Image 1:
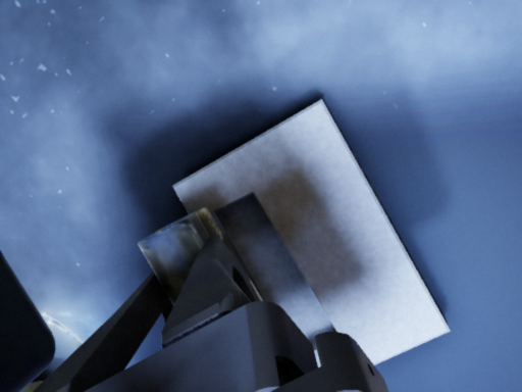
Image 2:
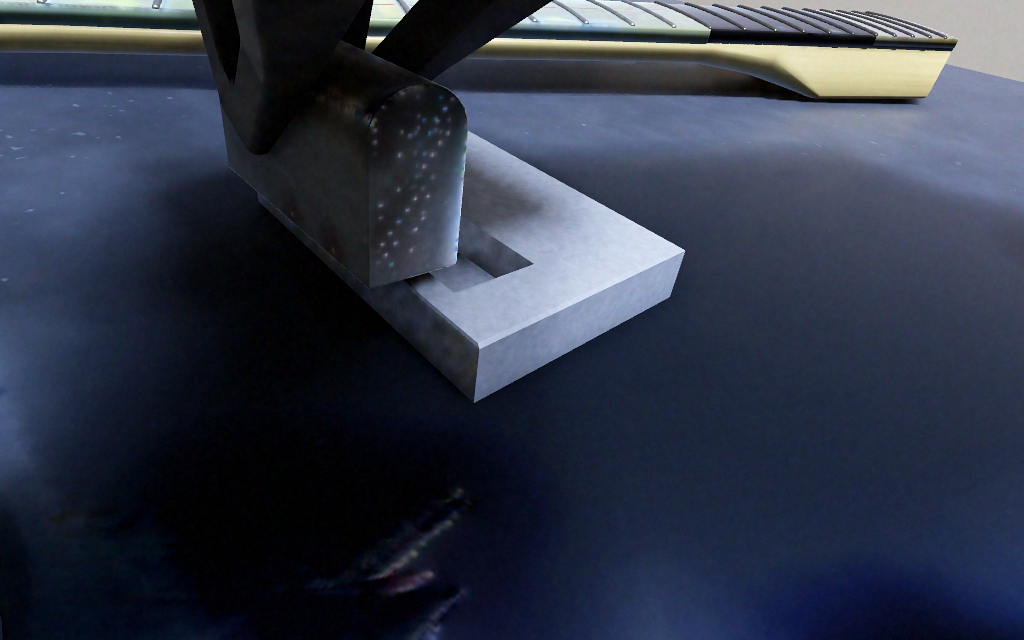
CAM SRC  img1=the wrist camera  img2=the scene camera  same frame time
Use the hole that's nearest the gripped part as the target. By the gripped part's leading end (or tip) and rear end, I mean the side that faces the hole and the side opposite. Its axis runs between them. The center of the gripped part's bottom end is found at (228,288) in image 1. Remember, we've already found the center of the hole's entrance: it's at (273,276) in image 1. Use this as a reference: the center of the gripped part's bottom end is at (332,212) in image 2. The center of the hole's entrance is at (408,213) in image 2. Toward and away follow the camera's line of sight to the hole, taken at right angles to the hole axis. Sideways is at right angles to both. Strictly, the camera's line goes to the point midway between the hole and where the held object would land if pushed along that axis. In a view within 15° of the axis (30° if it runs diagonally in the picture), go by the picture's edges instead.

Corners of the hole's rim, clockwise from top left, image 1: (206,214), (254,187), (340,339), (292,362)
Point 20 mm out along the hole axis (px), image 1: (265,295)
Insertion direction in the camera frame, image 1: [0.16, -0.17, 0.97]
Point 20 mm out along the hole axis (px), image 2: (408,130)
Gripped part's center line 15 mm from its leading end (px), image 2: (330,146)
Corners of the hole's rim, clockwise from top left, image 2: (300,169), (373,154), (533,264), (456,294)
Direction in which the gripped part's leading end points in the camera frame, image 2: [-0.13, 0.81, 0.57]
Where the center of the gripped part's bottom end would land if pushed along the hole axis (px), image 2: (333,222)
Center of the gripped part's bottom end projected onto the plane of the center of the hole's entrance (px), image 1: (229,286)
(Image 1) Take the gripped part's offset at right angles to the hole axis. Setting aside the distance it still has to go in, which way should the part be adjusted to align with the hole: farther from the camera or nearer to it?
Nearer
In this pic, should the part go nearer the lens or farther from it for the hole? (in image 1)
Nearer
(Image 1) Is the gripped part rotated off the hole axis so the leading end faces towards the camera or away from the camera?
Away
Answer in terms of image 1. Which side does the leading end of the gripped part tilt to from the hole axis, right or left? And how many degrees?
0°
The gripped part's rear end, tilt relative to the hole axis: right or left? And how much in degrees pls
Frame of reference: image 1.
0°
